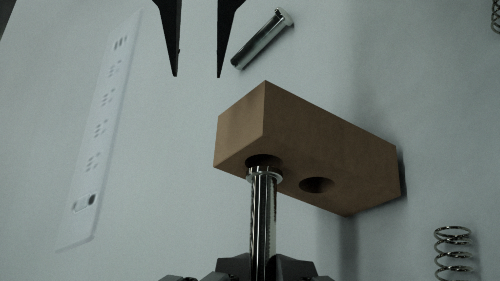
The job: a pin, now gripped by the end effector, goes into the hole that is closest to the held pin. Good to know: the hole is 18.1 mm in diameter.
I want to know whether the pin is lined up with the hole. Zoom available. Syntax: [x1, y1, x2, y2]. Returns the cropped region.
[200, 101, 380, 281]
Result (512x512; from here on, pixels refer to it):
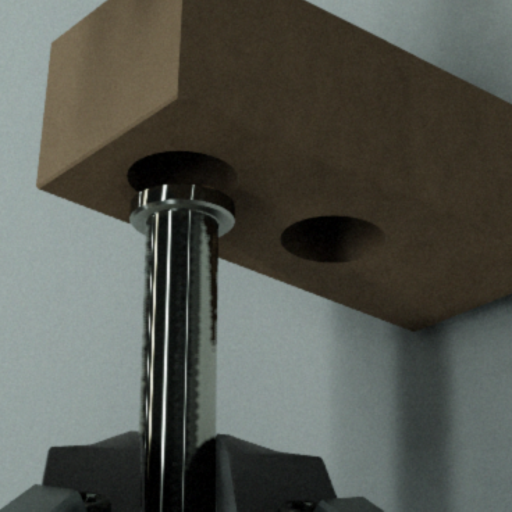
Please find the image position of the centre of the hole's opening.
(183, 178)
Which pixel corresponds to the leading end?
(182, 203)
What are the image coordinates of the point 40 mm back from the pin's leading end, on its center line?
(177, 446)
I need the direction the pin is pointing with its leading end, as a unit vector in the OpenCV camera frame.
[0.03, -0.88, 0.46]
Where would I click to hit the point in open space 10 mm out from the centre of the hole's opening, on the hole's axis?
(180, 234)
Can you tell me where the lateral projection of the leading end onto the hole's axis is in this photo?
(182, 192)
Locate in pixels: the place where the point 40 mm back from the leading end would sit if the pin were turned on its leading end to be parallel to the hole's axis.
(171, 441)
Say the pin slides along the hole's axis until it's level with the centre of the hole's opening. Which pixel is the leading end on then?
(183, 190)
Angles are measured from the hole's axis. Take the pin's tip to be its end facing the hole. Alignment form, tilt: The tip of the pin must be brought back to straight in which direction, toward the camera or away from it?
The tip must be brought back 4° away from the camera.
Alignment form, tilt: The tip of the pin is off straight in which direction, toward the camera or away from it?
The tip is off straight by 4° toward the camera.
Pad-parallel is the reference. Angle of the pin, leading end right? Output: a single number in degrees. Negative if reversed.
0
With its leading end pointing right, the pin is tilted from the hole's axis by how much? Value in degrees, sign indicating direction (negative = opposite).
-1
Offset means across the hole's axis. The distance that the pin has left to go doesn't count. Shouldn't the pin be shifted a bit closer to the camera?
Yes
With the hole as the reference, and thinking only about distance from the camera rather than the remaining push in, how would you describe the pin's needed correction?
Closer to the camera
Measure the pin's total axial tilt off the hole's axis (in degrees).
4°
